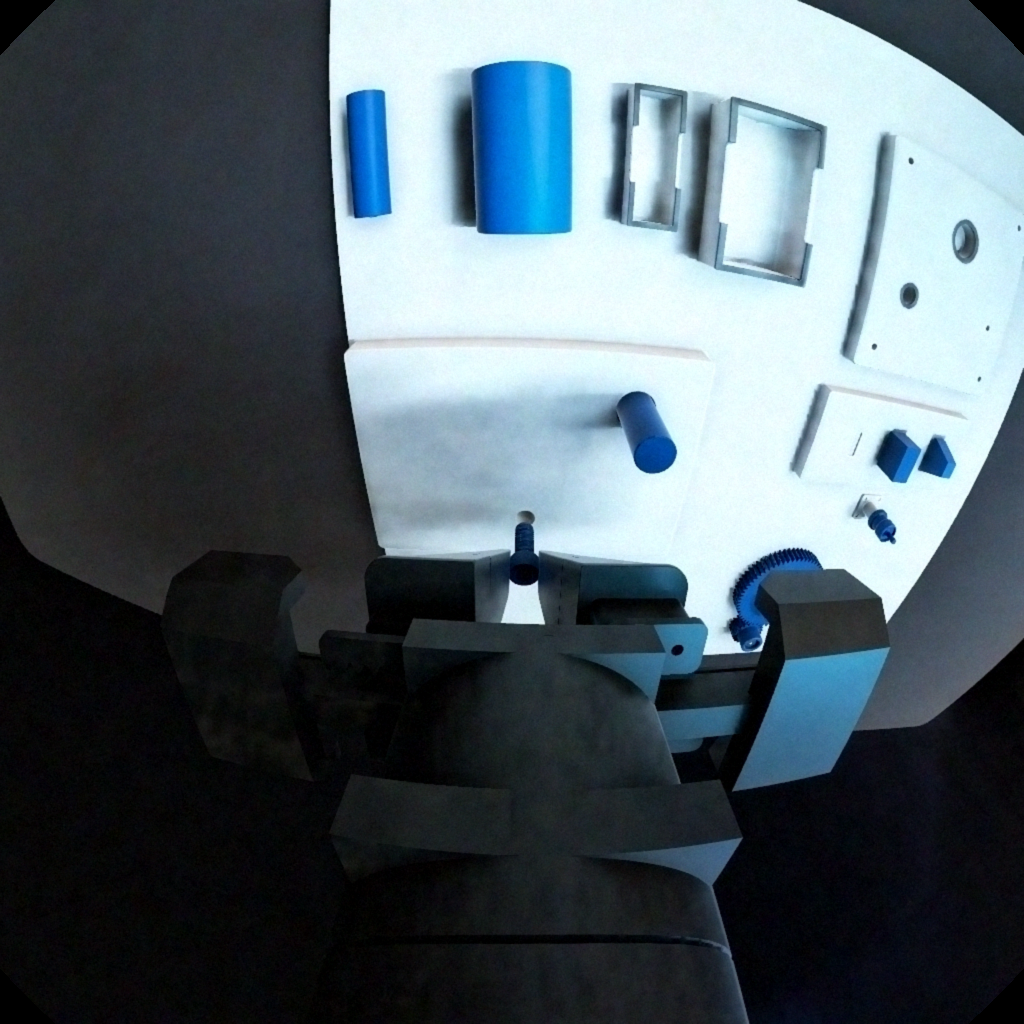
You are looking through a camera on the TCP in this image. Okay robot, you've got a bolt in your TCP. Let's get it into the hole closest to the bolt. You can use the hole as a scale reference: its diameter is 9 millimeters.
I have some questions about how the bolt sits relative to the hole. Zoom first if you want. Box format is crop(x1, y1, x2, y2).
crop(460, 480, 590, 610)
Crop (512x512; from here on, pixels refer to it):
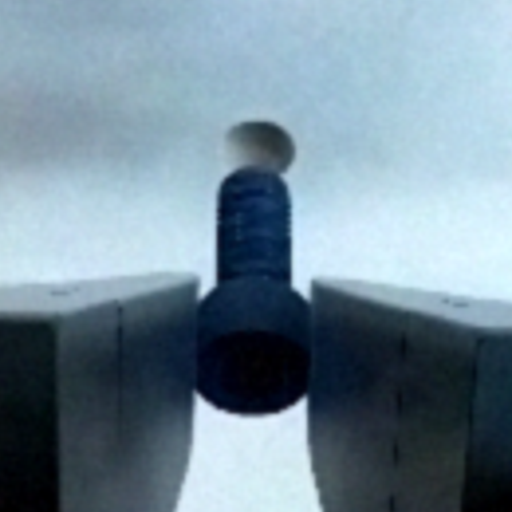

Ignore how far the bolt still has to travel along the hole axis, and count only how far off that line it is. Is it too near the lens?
Yes

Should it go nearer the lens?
No
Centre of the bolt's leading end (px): (254, 194)
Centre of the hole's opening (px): (256, 151)
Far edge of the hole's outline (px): (256, 180)
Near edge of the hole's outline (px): (256, 121)
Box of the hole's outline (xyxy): [219, 121, 294, 180]
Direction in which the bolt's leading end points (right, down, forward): [0.03, -0.61, 0.80]
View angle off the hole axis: 39 deg
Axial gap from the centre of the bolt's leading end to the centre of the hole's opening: 18 mm
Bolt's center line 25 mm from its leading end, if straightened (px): (251, 357)
